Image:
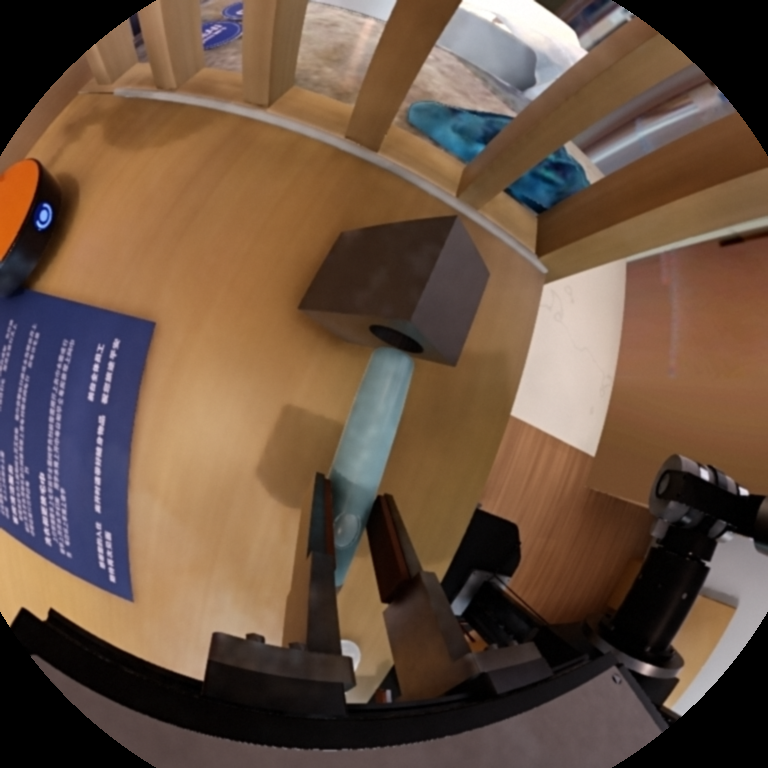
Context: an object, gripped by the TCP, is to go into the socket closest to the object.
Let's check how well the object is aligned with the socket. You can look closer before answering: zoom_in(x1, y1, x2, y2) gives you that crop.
zoom_in(250, 240, 520, 510)
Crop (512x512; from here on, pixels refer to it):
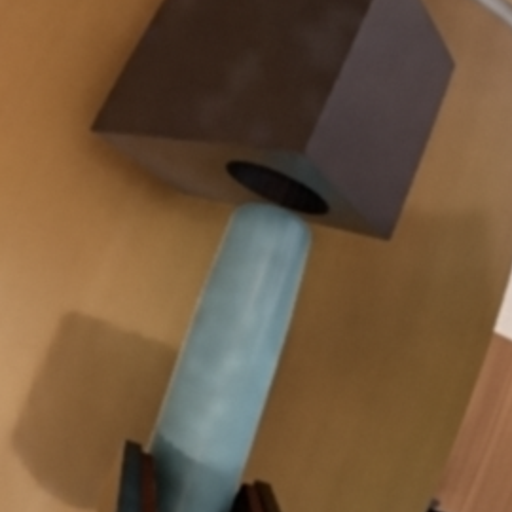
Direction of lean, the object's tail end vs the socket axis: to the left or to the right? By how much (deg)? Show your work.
Leading end at (274, 217)
50 mm back along its center line: (208, 418)
If it were straight, that would be at (188, 408)
The difference has a component of 21.6 px to the right
At about 4.36 px/mm, that's 21.6 / 4.36 = 5.0 mm
Its tail end leans asin(5.0 / 50) = 6° that way, so its leading end points to the left
So: Right, 6°
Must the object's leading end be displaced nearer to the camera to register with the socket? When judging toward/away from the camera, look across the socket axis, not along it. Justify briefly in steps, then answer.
Leading end at (274, 217), socket at (277, 189)
Gap along the axis ≈ 5.3 mm
Pushed straight in, it lands at (283, 197)
Its miss has a component of 5.4 px further from the camera
Scale that way ≈ 1.09 px/mm
Offset = 5.4 / 1.09 = 5.0 mm
So: Yes
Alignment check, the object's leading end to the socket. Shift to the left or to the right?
Left
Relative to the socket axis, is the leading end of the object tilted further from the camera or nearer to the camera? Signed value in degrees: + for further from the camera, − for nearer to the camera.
+7
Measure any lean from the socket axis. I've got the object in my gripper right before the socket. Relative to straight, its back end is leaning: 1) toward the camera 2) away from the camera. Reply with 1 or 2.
1
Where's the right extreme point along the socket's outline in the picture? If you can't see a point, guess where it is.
(328, 212)
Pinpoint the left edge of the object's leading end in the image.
(237, 204)
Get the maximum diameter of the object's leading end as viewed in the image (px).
77 px
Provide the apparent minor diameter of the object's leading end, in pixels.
26 px
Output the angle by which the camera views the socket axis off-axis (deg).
75°
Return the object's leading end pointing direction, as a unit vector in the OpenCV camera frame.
[0.30, -0.92, 0.24]
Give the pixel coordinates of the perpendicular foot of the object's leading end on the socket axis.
(268, 208)
